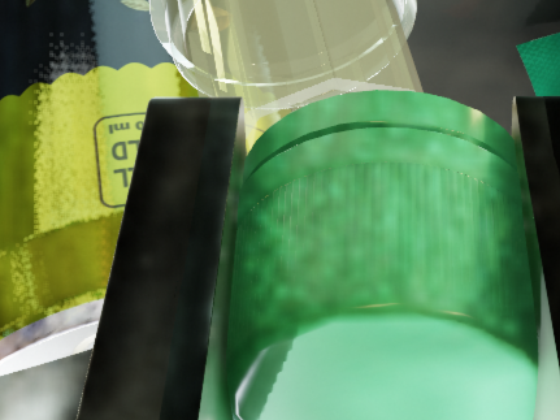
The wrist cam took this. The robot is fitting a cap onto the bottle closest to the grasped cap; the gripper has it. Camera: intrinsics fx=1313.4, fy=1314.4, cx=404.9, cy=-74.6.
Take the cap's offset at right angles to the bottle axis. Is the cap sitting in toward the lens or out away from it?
in
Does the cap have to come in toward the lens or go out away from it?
out
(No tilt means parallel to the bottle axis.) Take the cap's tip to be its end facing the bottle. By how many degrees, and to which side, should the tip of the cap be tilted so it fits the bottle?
12° to the left
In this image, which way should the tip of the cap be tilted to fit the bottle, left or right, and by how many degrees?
Left, 12 degrees
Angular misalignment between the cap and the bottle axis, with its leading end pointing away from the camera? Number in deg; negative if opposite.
6
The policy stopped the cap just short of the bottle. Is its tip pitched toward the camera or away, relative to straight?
Its tip is pitched away from the camera.
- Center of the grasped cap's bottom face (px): [385, 187]
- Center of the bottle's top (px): [327, 152]
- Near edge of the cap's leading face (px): [364, 88]
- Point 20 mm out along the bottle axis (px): [378, 359]
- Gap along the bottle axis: 6 mm
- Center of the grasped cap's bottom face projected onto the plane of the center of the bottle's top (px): [369, 131]
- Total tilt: 14 degrees
